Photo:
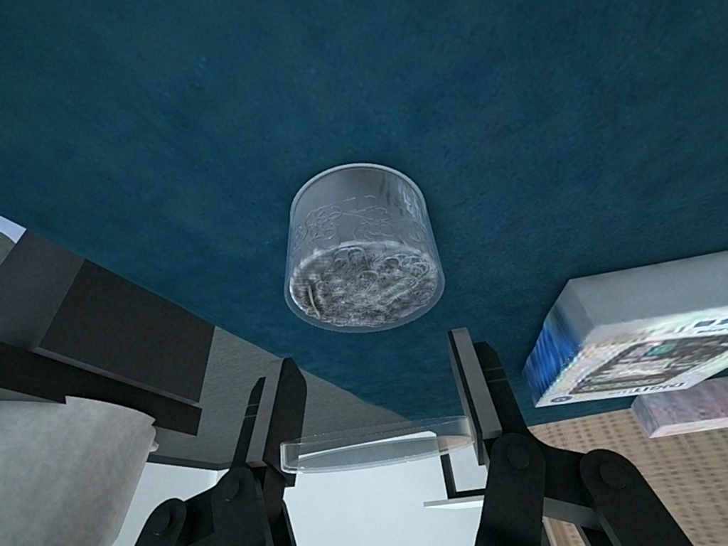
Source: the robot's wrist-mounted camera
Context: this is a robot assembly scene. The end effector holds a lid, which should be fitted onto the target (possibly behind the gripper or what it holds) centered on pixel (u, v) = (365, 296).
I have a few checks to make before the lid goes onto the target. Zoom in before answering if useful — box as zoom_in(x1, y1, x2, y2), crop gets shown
zoom_in(170, 90, 570, 490)
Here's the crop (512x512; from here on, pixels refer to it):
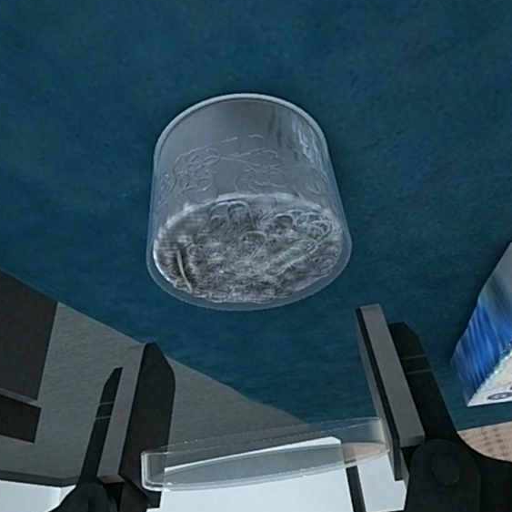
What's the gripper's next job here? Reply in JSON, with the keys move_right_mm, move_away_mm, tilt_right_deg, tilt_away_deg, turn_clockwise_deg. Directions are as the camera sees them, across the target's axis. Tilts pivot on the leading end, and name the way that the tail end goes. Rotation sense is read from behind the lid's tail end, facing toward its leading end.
{"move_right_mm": 0.4, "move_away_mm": -13.3, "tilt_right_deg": -3, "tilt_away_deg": -15, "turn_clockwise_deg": 0}
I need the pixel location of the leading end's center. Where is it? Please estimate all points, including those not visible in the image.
(262,433)
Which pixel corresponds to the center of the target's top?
(249,264)
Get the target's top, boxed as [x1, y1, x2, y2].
[145, 195, 351, 312]
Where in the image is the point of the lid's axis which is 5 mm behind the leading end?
(265,456)
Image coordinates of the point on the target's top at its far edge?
(253,311)
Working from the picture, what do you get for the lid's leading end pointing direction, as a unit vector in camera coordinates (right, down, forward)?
[-0.13, -0.92, 0.37]
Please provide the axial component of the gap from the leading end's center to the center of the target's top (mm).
42.0 mm
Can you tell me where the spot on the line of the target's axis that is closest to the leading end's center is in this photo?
(263,419)
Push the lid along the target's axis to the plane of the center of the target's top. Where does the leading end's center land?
(250,288)
